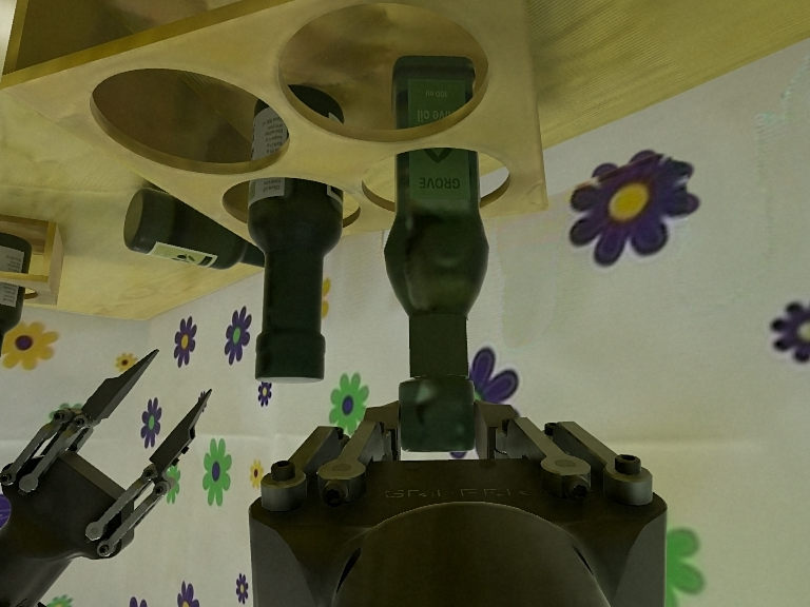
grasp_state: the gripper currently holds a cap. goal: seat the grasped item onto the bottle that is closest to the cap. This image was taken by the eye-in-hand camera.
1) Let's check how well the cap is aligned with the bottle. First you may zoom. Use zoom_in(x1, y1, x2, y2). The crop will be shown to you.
zoom_in(360, 360, 480, 480)
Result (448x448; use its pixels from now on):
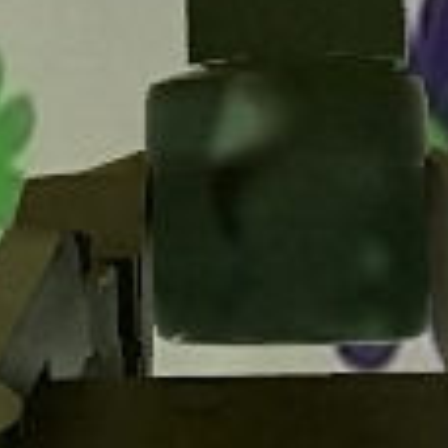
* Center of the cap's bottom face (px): (284, 75)
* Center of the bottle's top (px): (300, 66)
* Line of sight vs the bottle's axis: 84 degrees
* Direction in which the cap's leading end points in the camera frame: [-0.02, -0.97, 0.23]
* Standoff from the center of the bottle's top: 1.2 mm
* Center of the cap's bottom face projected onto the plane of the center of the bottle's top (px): (284, 64)
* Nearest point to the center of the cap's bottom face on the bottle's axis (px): (300, 76)
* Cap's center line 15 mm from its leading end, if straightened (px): (288, 211)
